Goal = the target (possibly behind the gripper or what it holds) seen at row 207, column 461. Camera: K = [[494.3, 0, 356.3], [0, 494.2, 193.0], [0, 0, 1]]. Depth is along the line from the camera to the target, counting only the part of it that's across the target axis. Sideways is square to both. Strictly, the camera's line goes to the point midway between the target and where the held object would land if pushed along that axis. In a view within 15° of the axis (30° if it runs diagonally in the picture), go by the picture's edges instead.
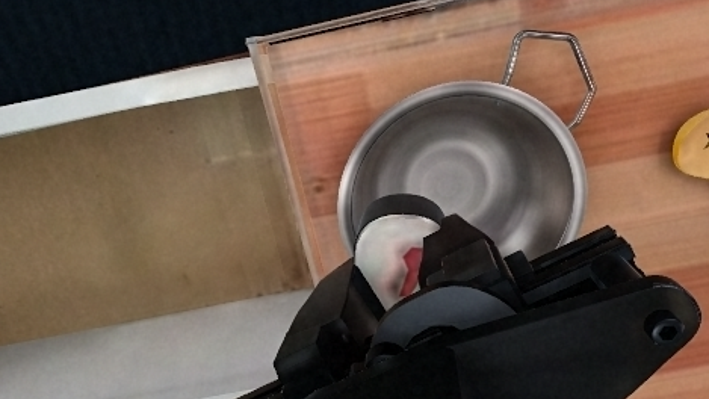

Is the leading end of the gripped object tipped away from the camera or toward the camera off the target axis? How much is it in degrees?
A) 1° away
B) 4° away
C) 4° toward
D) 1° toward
B
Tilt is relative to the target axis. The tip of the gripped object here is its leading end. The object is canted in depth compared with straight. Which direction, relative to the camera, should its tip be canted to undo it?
Toward the camera
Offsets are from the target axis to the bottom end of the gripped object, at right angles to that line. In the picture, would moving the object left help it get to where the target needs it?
No
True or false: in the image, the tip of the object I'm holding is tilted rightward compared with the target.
True
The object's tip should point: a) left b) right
a
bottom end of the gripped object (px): [406, 242]
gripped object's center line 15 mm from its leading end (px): [406, 262]
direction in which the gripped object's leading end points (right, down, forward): [0.09, -0.28, 0.95]
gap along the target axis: 29.5 mm
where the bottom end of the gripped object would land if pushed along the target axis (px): [396, 211]
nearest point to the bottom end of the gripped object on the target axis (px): [483, 237]
